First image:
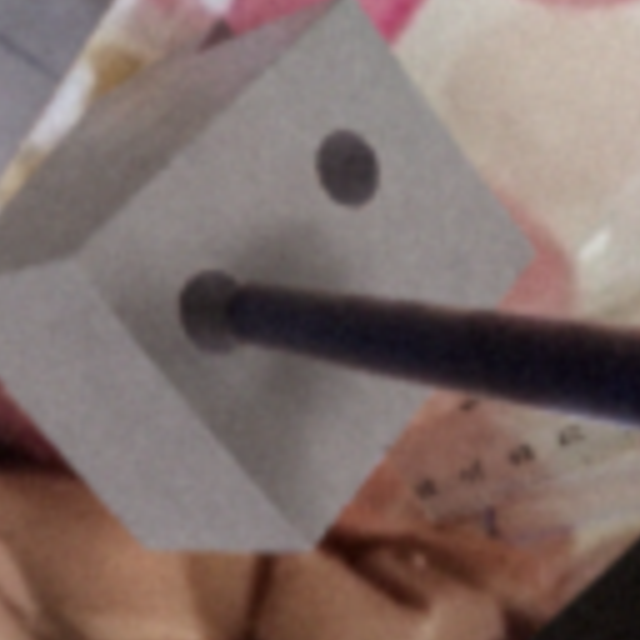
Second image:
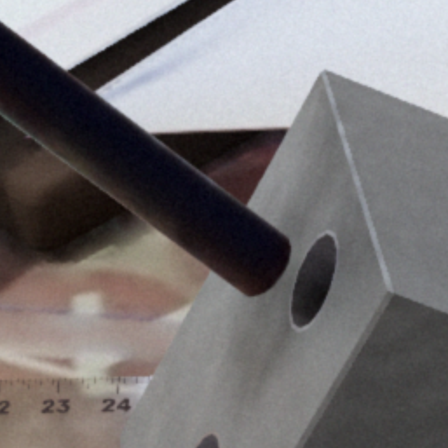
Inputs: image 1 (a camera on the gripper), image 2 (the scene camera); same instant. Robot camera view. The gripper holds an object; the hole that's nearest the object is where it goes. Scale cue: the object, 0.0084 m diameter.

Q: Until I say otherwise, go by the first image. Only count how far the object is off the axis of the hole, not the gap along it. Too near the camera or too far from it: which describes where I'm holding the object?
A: Too far from it.

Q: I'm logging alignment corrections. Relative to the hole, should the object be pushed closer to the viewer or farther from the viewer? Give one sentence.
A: It should be pushed closer to the viewer.

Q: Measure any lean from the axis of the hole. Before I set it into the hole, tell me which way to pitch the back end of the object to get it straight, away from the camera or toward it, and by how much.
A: Away from the camera by 15.6°
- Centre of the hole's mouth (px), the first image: [215, 312]
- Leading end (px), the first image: [255, 313]
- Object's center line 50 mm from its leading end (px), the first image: [435, 346]
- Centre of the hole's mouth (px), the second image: [313, 280]
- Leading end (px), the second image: [268, 268]
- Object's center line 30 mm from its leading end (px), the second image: [72, 121]
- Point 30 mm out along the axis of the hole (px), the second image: [72, 189]
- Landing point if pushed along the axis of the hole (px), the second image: [303, 281]
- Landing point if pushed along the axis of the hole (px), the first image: [235, 317]
